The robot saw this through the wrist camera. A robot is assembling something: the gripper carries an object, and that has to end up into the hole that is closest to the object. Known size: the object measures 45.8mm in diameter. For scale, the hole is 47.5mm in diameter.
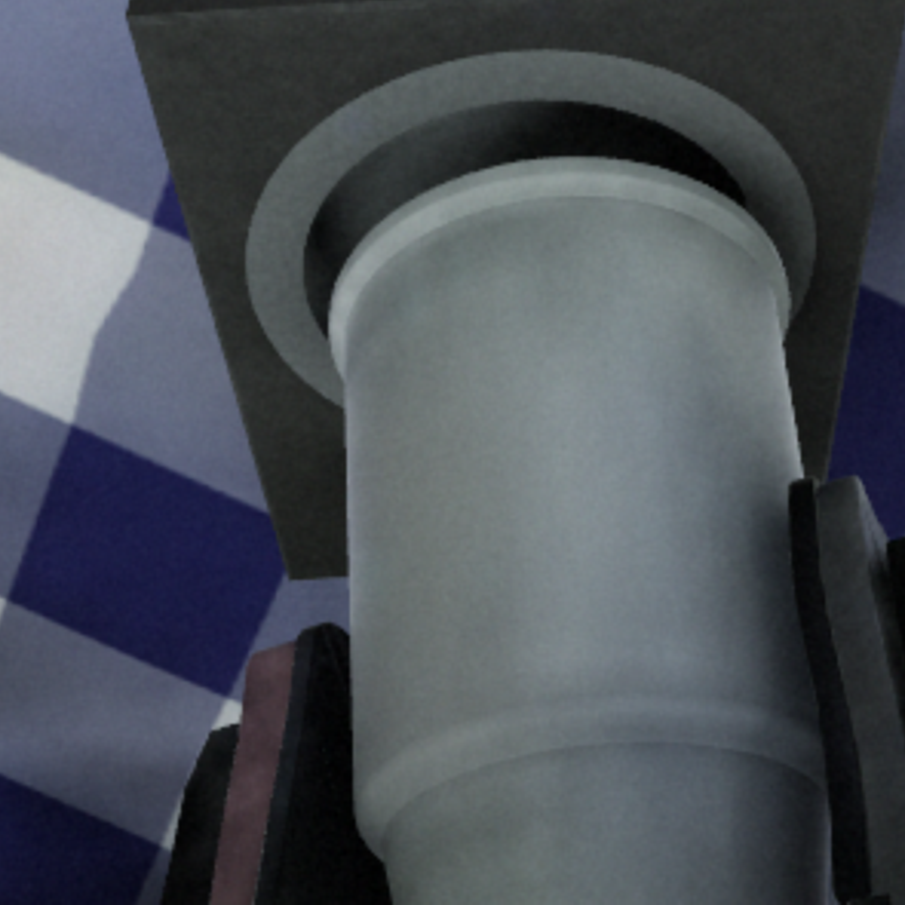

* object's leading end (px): (558, 318)
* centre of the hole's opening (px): (532, 278)
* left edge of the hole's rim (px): (305, 295)
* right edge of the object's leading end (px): (785, 300)
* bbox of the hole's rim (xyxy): [303, 100, 760, 420]
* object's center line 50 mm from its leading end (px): (602, 804)
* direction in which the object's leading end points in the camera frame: [-0.06, -0.76, 0.65]
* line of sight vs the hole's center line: 46°
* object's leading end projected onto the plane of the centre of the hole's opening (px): (554, 270)
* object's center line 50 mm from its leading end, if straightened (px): (598, 791)
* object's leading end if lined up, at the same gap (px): (536, 325)

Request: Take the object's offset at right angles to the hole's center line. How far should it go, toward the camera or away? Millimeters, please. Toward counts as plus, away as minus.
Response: -0.9 mm

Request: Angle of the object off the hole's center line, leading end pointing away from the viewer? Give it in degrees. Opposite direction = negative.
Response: -3
